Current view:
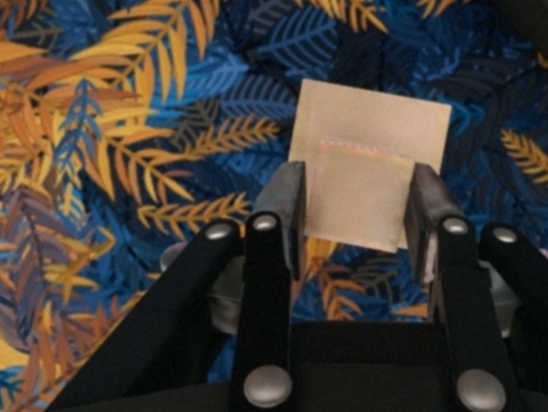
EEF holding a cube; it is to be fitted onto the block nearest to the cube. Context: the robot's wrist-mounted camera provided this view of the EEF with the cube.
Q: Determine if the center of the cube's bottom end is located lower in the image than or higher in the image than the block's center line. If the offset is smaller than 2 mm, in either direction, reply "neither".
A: Lower
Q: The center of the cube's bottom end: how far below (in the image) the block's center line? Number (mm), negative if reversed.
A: 6
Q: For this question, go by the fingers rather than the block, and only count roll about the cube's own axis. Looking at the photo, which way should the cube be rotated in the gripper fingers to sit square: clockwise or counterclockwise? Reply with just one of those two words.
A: counterclockwise
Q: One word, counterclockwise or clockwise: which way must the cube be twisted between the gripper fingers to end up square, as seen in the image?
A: counterclockwise
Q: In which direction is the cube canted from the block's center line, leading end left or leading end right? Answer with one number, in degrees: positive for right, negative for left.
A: 4
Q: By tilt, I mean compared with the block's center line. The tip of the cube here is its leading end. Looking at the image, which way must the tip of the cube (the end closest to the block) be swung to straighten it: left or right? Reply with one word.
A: left
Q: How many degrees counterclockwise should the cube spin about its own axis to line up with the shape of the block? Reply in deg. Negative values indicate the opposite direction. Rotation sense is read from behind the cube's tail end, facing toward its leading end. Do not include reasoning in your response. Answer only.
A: 0
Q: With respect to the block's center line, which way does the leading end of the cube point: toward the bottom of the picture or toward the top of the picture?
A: Up
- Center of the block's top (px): [364, 165]
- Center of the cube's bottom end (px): [356, 183]
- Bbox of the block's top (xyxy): [276, 77, 452, 252]
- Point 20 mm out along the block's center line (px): [370, 168]
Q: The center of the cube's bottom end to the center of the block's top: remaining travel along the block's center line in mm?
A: Unclear when looking along the axis: roughly 9 to 30 mm. A look from the side would help.
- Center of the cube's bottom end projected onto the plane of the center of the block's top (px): [353, 180]
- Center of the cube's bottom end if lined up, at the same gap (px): [368, 167]
